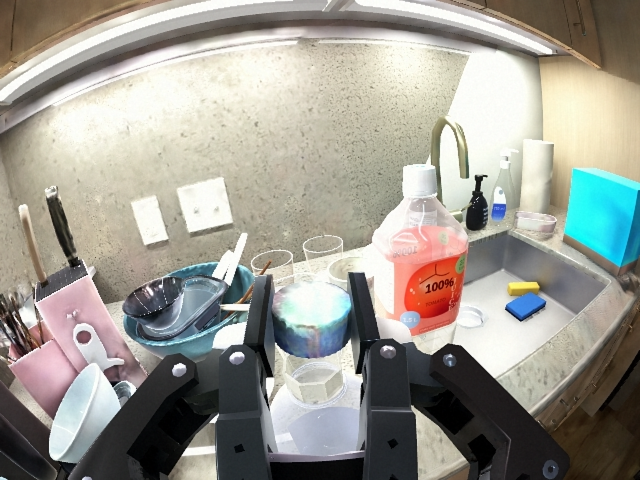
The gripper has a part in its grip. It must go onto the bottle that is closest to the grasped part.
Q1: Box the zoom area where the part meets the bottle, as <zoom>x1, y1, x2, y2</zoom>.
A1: <zoom>250, 290, 410, 450</zoom>
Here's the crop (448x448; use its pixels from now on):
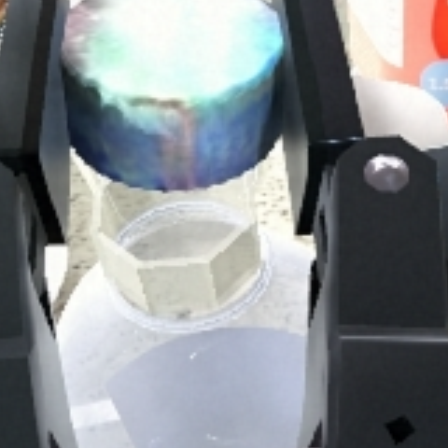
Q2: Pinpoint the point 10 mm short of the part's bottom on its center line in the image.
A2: (172,63)
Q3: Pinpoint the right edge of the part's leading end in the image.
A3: (281,102)
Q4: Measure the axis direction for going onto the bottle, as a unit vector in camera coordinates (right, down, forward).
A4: [0.12, 0.91, 0.39]
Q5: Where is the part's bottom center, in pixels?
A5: (173,115)
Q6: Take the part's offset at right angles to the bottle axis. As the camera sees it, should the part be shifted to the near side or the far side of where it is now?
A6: the near side
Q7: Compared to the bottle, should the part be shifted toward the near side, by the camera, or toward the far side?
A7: Toward the near side, 2.9 mm.
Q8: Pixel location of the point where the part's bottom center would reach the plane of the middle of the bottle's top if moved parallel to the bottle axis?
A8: (187,187)
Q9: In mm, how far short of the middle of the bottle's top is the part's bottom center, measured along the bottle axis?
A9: 16.3 mm
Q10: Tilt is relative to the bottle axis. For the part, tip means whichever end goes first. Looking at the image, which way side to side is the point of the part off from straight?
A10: Left
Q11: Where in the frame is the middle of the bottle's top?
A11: (173,202)
